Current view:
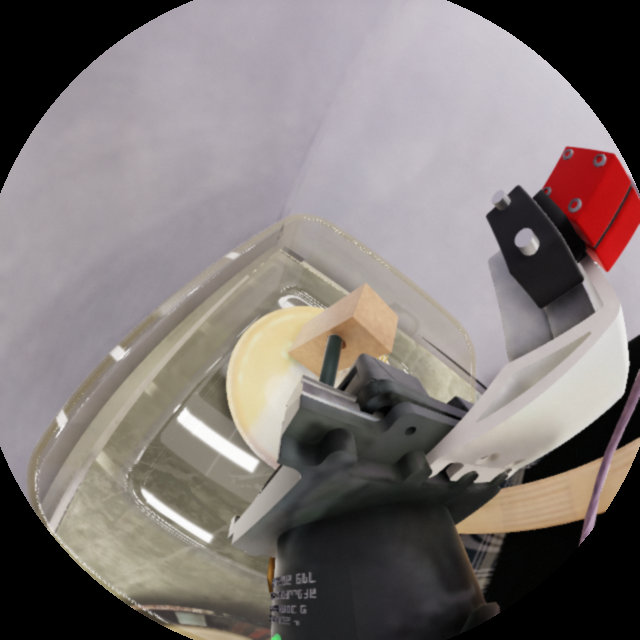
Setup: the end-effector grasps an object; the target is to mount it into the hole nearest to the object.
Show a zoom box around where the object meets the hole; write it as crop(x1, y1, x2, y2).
crop(280, 300, 380, 400)
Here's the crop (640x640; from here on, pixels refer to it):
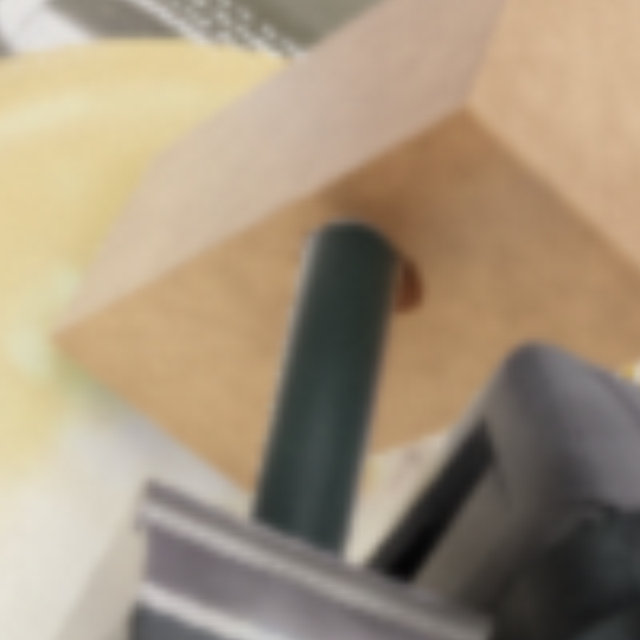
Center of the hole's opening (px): [359, 272]
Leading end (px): [357, 236]
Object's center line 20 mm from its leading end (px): [334, 356]
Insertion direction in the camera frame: [0.36, -0.67, 0.65]

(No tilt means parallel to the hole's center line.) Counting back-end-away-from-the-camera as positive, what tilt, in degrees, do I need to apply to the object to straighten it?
4 degrees

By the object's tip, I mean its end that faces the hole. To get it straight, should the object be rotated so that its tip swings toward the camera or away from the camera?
Toward the camera

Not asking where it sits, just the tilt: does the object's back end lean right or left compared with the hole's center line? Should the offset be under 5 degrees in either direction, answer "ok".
Right

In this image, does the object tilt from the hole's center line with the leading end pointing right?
No

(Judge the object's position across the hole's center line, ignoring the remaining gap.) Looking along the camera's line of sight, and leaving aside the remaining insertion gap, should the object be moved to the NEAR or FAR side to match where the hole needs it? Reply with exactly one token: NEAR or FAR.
FAR
